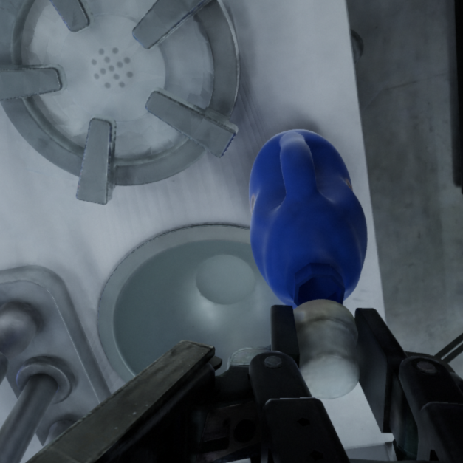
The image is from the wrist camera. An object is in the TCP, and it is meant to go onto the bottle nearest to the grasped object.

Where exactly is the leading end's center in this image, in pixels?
(319, 327)
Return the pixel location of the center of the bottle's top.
(319, 295)
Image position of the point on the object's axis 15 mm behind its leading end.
(325, 357)
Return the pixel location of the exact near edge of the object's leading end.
(314, 298)
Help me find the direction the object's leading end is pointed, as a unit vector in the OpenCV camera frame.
[0.03, -0.40, 0.92]
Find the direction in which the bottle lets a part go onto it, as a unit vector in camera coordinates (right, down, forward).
[0.03, -0.39, 0.92]
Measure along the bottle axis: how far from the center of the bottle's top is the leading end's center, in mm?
13.0 mm
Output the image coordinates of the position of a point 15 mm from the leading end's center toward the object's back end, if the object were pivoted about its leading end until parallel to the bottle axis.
(325, 357)
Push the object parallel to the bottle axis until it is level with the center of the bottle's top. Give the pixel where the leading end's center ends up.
(315, 304)
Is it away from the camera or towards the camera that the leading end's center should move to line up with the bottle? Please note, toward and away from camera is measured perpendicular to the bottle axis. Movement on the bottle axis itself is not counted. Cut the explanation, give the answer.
towards
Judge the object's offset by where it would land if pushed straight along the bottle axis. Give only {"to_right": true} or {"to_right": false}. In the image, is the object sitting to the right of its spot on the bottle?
{"to_right": false}
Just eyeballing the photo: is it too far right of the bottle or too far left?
It's too far left.
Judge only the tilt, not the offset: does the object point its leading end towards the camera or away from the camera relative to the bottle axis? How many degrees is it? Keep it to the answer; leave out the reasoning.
1° towards
